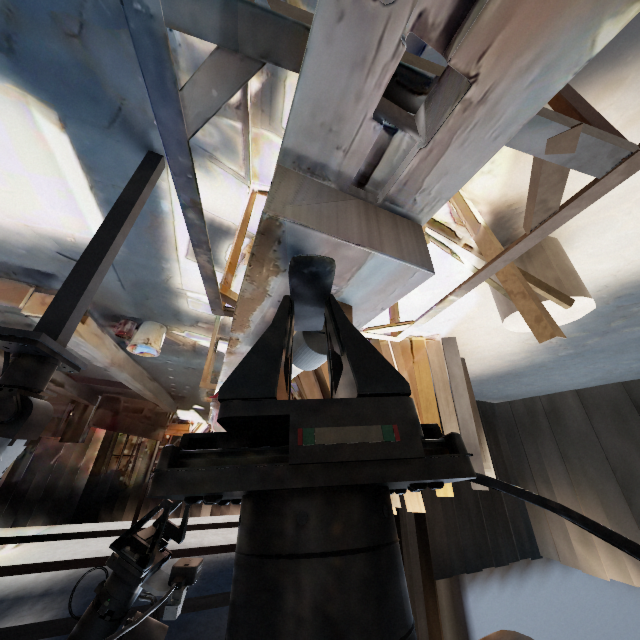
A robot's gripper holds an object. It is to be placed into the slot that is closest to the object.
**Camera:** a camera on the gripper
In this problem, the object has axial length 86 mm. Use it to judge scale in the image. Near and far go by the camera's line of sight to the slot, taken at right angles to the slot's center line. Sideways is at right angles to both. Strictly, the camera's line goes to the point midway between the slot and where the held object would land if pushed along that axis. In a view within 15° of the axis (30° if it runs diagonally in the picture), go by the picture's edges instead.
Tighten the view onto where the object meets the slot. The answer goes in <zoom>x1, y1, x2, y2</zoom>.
<zoom>240, 270, 380, 410</zoom>
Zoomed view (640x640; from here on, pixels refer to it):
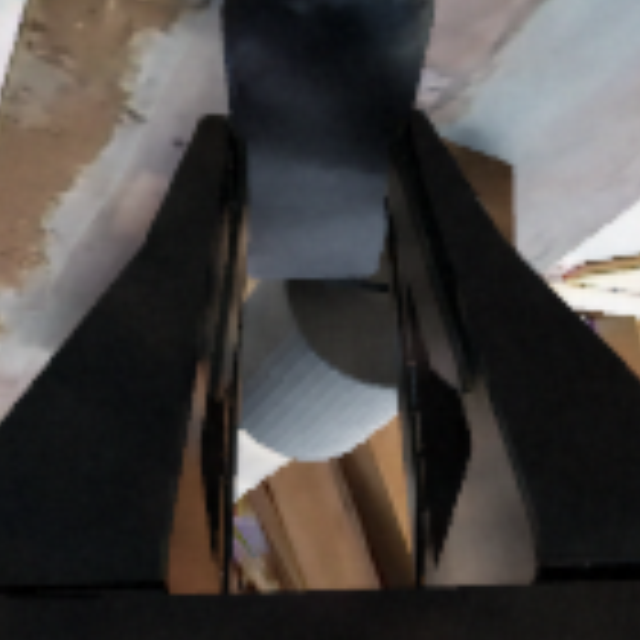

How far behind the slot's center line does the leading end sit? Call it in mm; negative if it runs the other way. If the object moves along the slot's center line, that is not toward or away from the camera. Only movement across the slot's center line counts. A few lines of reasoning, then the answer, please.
Leading end at (311, 276), slot at (384, 287)
Gap along the axis ≈ 3.9 mm
Pushed straight in, it lands at (304, 285)
Its miss has a component of 51.4 px toward the viewer
Scale that way ≈ 4.8 px/mm
Offset = 51.4 / 4.8 = 10.7 mm
Final answer: -10.7

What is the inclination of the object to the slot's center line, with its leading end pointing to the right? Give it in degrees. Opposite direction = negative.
14

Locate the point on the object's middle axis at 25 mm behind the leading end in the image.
(315, 207)

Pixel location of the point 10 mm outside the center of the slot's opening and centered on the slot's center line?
(405, 265)

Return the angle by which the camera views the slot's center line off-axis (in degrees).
32°

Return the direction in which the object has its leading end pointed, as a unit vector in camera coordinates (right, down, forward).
[-0.07, 0.46, 0.89]

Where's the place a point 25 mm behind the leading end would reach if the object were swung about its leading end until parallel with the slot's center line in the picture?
(362, 212)
